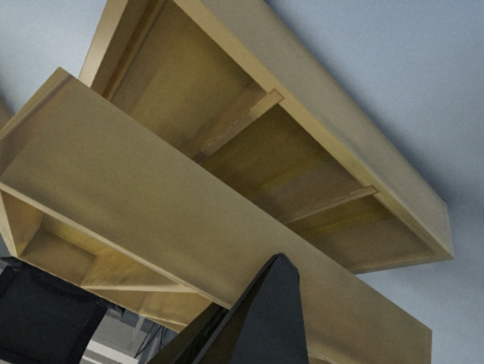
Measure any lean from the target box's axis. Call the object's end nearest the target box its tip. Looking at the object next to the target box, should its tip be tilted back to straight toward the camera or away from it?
Its tip should be tilted back away from the camera.
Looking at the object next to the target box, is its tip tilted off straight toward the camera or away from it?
Its tip is tilted off toward the camera.
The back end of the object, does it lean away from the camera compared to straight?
Yes
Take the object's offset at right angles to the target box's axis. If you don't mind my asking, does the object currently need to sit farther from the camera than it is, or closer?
closer
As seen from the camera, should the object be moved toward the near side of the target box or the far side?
near
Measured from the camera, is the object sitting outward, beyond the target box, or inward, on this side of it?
Outward
